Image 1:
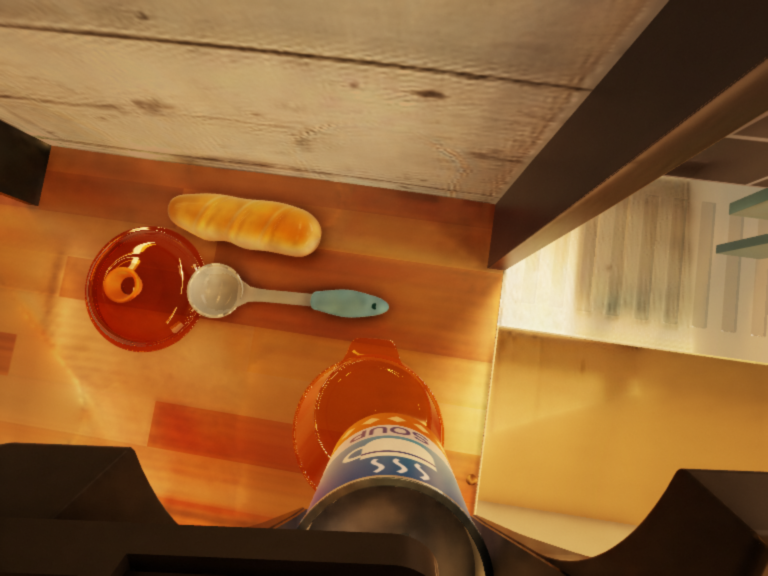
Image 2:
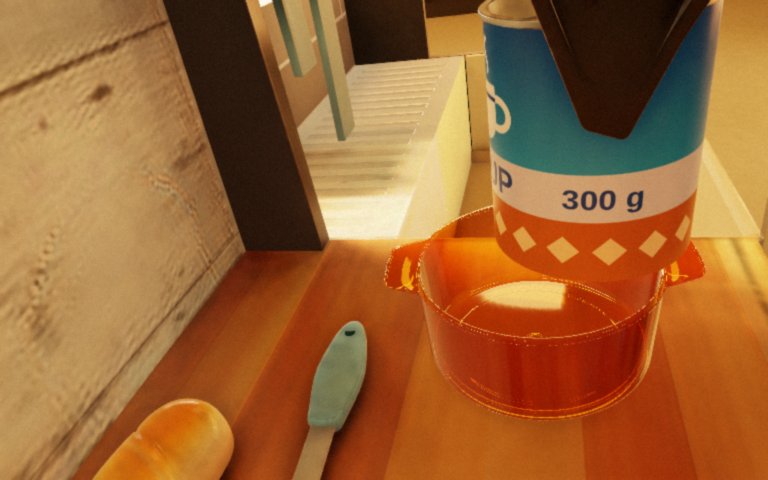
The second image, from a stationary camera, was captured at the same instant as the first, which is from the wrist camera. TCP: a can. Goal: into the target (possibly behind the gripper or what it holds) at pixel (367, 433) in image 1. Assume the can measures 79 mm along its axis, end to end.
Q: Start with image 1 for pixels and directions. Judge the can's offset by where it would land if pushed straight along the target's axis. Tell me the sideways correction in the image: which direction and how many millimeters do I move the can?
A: Left, 15 mm
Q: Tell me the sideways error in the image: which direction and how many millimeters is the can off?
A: Right, 15 mm
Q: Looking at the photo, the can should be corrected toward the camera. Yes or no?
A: Yes
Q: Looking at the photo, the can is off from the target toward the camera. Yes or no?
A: No
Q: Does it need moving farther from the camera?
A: No.
